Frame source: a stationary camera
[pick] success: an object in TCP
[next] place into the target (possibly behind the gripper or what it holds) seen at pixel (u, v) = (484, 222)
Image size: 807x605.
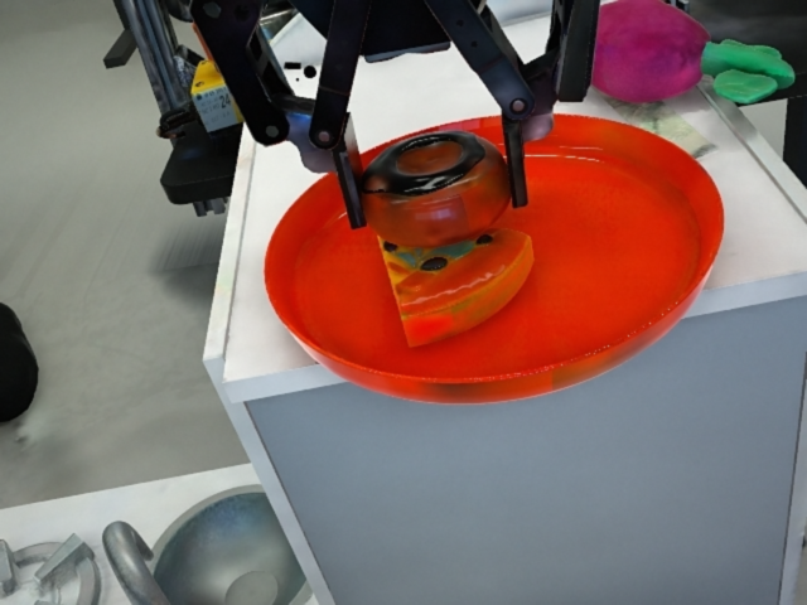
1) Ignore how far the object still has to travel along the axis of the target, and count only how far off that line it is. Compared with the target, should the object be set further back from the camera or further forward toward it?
Further forward

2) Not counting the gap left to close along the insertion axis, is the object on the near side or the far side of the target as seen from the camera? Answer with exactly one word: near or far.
far

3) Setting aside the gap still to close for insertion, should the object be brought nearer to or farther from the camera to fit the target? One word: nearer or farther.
nearer

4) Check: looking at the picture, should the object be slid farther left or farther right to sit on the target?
Farther right

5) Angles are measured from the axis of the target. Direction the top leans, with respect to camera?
Away from the camera.
